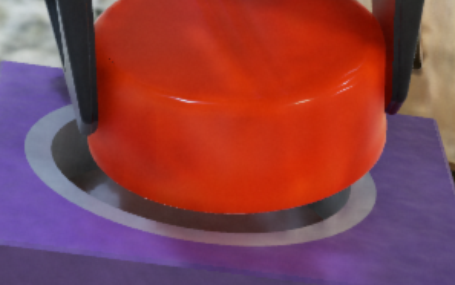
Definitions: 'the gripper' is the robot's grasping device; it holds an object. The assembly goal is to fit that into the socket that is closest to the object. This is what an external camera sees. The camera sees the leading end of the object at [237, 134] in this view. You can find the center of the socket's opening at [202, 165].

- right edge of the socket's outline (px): [351, 189]
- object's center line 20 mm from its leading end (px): [236, 41]
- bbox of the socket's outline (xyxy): [51, 104, 349, 233]
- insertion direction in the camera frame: [-0.17, 0.91, 0.38]
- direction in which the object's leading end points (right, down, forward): [-0.01, 0.86, 0.51]
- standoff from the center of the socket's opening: 6.6 mm
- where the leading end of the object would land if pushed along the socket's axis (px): [232, 165]

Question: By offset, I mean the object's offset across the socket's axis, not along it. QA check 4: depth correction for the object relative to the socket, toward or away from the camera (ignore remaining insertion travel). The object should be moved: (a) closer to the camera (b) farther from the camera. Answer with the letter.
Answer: a

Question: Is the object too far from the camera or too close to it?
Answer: Too far from the camera, by 2.1 mm.

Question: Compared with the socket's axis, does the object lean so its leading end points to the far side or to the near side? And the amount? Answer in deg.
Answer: far side, 9 deg

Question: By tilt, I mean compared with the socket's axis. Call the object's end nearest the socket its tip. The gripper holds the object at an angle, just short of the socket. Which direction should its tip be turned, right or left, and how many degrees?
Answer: Left, 9 degrees

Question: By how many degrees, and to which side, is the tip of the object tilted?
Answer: 9° to the right
